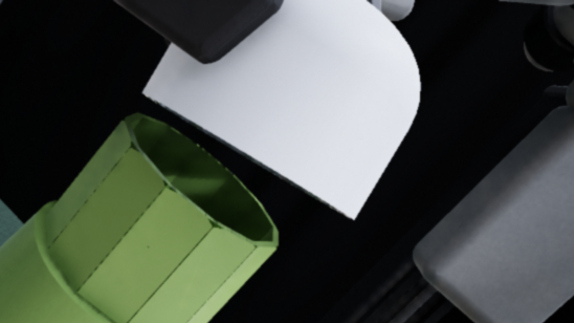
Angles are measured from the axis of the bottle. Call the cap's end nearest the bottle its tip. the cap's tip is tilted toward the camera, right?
yes

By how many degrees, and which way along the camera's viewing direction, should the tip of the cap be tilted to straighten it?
11° away from the camera

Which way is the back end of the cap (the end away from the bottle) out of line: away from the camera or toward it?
Away from the camera

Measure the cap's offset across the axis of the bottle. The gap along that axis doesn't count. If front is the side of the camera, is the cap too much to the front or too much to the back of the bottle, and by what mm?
Too much to the front, 4.2 mm.

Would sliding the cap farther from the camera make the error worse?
No

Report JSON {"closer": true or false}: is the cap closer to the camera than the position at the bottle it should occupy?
{"closer": true}

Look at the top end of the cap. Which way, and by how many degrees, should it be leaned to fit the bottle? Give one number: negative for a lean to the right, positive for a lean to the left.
-11°

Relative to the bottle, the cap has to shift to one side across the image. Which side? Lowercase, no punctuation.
left

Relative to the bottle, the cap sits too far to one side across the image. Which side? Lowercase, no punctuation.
right
